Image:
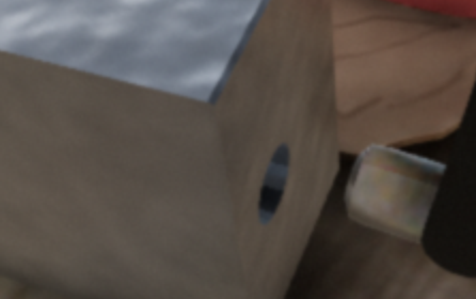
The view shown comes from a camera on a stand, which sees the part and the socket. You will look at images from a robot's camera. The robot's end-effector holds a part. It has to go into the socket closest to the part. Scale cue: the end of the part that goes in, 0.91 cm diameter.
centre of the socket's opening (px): x=274, y=184
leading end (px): x=352, y=178
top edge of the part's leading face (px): x=365, y=140
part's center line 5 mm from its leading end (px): x=395, y=192
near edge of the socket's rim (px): x=263, y=181
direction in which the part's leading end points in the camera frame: [-0.91, -0.29, 0.28]
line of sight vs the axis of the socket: 75°
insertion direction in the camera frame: [-0.92, -0.23, 0.33]
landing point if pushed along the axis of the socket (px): x=276, y=158

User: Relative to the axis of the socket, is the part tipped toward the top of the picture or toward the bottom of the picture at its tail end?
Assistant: down

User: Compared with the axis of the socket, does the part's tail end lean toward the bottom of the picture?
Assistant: yes

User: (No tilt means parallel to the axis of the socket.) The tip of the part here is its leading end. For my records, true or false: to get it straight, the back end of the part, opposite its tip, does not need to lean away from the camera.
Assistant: True
